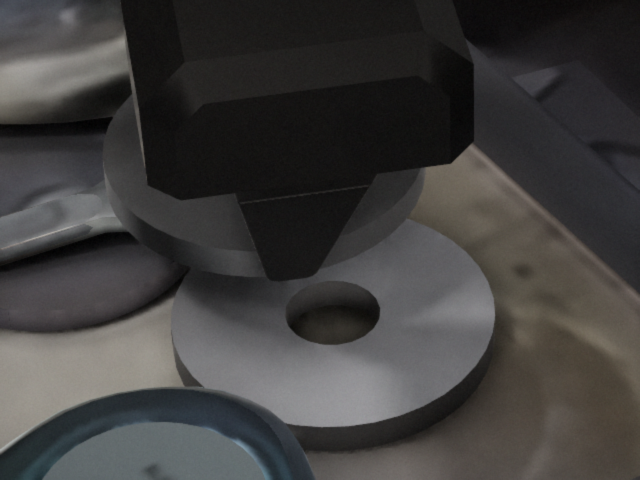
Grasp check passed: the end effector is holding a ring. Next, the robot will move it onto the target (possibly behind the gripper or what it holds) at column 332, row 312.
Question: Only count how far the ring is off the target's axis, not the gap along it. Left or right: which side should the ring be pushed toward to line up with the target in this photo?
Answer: right
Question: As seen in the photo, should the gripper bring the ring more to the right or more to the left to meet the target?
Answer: It should bring it more to the right.
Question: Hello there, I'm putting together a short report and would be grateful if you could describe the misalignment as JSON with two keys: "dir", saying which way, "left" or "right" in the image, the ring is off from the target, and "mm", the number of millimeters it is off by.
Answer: {"dir": "left", "mm": 13.5}
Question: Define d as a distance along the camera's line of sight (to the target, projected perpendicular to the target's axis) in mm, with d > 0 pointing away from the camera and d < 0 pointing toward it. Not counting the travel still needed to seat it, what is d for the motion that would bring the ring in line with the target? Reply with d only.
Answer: -27.3
